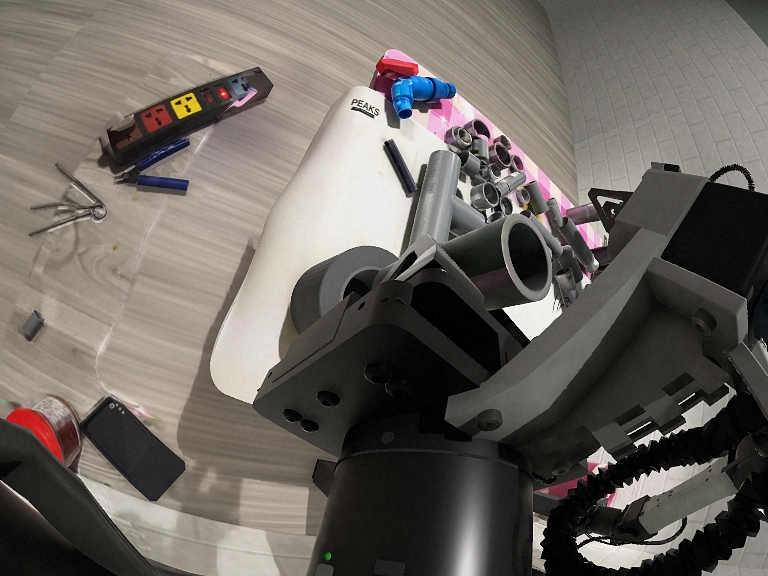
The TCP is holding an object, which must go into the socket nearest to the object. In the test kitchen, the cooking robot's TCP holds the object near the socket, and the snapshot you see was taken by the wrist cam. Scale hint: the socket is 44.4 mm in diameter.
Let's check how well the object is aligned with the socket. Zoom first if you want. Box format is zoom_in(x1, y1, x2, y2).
zoom_in(240, 150, 570, 480)
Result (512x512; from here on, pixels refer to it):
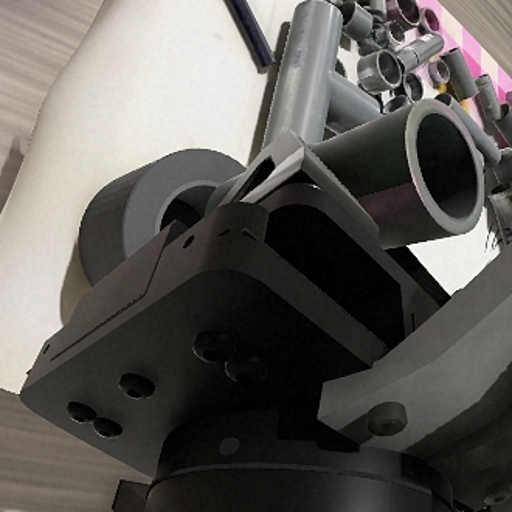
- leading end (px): [248, 226]
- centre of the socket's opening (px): [207, 237]
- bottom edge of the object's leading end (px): [258, 277]
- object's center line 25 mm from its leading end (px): [290, 213]
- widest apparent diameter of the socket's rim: 105 px
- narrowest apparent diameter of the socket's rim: 91 px
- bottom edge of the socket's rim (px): [215, 290]
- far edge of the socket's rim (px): [250, 231]
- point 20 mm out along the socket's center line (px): [234, 233]
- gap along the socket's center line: 25.5 mm
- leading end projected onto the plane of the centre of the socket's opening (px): [212, 231]

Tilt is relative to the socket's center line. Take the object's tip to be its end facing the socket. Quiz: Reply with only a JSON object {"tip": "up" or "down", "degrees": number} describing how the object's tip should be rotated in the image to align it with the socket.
{"tip": "up", "degrees": 5}

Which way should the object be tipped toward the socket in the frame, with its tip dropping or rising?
rising

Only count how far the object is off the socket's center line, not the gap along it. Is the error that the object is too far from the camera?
Yes

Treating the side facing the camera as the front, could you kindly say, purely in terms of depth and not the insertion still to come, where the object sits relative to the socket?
Behind it
